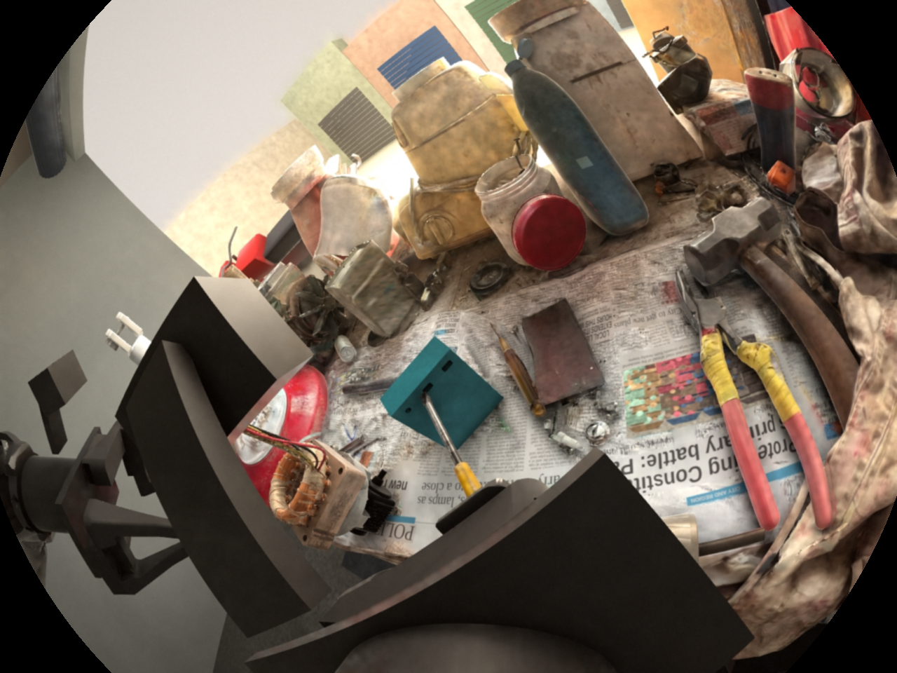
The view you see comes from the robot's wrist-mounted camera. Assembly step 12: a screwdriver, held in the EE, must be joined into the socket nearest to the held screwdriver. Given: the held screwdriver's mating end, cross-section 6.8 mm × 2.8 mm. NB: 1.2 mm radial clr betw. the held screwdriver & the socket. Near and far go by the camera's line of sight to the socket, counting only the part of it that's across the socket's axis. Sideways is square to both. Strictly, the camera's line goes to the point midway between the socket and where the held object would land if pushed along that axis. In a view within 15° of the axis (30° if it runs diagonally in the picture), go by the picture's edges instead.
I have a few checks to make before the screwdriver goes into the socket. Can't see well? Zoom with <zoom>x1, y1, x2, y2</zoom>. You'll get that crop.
<zoom>370, 350, 470, 450</zoom>
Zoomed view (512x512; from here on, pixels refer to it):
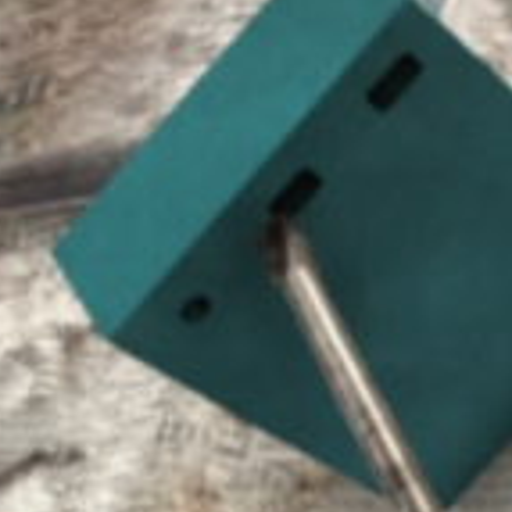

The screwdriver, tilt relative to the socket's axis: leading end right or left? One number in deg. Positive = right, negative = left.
7.2

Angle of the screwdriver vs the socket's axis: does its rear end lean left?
yes

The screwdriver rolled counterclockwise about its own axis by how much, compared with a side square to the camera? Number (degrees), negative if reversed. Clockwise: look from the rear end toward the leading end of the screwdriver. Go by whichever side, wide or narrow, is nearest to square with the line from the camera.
12.4

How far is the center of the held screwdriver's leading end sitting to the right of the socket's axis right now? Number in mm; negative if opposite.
-4.9
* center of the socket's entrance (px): (294, 197)
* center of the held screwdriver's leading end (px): (270, 222)
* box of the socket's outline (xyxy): [261, 164, 326, 229]
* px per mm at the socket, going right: 7.0
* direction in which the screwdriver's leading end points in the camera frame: [-0.37, -0.43, 0.82]
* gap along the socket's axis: 1.9 mm
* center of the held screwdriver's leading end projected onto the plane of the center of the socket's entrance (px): (264, 216)
